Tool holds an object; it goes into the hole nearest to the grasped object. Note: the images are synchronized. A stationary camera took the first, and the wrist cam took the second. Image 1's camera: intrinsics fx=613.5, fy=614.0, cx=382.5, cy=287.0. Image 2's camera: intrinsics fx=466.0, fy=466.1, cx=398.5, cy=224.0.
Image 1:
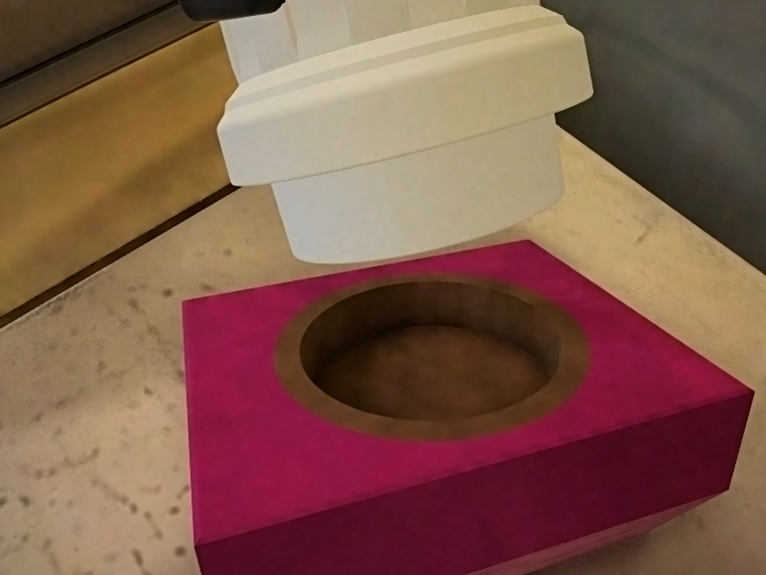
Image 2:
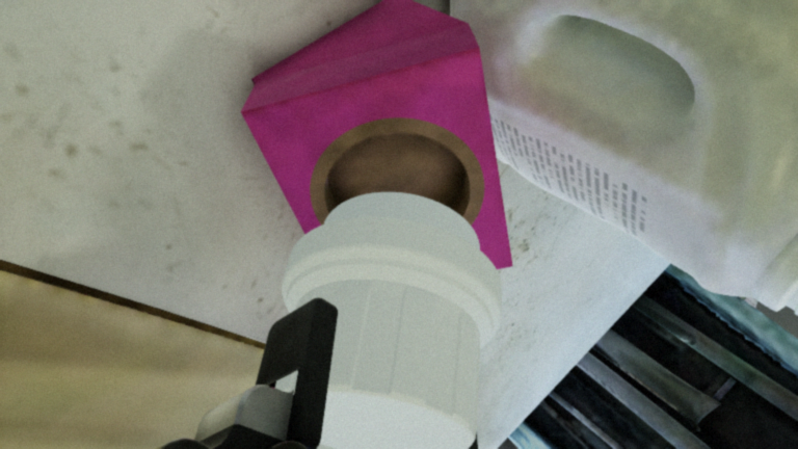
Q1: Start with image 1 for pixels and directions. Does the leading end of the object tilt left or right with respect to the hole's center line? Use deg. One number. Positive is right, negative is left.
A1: 11

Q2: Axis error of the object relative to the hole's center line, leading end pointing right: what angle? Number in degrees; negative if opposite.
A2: 11

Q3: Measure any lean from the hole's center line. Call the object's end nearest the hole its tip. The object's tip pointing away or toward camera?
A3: toward

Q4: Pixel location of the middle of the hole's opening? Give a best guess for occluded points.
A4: (428, 337)

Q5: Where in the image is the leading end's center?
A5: (424, 216)

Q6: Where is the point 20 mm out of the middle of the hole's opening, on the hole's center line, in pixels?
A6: (427, 259)

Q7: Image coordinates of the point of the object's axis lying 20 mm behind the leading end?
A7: (403, 122)

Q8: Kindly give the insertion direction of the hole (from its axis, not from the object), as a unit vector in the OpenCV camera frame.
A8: [0.05, 0.89, 0.44]

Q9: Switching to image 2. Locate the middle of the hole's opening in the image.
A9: (397, 197)

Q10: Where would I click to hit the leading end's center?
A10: (400, 246)

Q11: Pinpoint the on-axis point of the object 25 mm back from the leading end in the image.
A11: (390, 306)

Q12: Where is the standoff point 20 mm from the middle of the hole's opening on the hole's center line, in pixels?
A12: (398, 228)

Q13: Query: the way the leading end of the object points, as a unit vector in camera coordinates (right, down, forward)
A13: [0.13, -0.76, 0.63]

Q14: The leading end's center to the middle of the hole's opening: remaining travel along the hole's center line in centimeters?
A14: 3.00 cm

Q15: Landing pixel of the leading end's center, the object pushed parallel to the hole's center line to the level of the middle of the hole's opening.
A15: (398, 197)

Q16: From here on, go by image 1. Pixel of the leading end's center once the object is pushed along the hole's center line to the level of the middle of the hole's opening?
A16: (427, 338)
